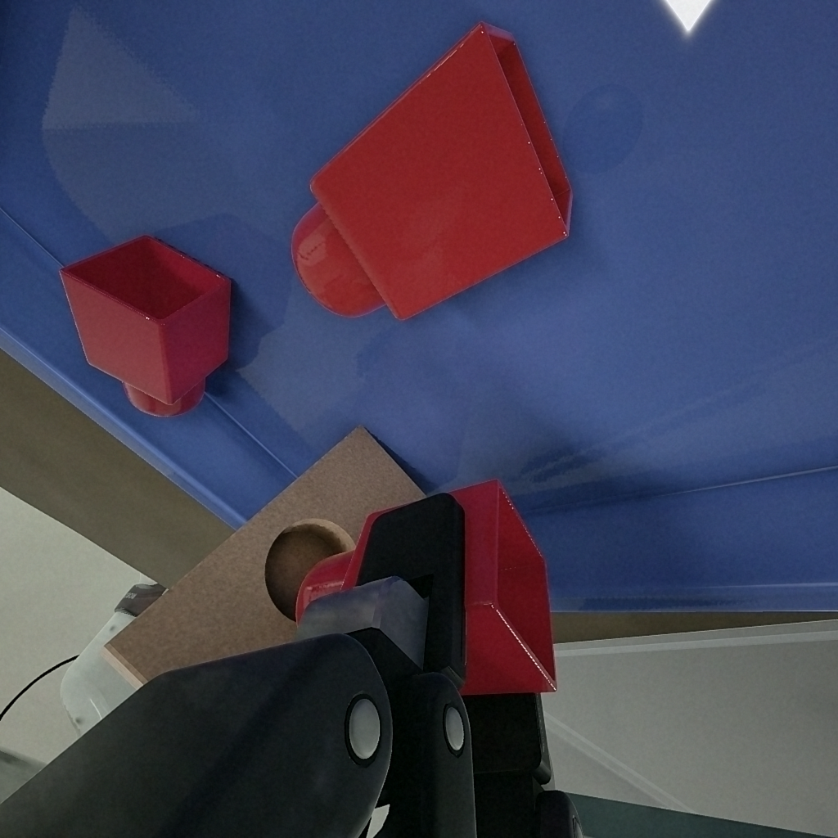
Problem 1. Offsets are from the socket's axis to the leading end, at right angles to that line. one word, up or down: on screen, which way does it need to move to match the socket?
up
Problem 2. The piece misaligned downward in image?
Yes
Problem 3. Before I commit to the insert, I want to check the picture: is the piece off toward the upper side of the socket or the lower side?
It's off toward the lower side in the picture.
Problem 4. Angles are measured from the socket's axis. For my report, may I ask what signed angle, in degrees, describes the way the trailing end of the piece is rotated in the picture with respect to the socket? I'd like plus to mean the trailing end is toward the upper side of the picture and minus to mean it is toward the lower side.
-8.9°
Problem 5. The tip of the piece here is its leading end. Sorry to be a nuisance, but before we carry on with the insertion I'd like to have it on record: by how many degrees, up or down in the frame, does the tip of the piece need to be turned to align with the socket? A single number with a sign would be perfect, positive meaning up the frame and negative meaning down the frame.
-8.9°
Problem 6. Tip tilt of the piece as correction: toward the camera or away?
As correction, the tip should be tilted 21.6° away from the camera.
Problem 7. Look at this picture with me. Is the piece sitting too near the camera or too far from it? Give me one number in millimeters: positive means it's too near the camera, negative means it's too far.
+6.9 mm
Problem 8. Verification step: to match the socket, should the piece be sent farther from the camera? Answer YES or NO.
YES
